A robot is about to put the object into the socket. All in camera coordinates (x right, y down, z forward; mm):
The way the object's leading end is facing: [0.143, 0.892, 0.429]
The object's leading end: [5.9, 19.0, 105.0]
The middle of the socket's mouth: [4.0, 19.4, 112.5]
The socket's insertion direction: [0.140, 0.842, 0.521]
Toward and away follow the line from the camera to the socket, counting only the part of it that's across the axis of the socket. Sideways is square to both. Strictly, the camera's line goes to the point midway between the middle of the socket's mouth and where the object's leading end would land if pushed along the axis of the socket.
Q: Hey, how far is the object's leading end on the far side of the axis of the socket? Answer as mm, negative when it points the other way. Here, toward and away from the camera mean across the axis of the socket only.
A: -6.3

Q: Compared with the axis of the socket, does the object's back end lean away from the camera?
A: yes

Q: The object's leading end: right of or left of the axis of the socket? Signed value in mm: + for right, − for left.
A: 2.1
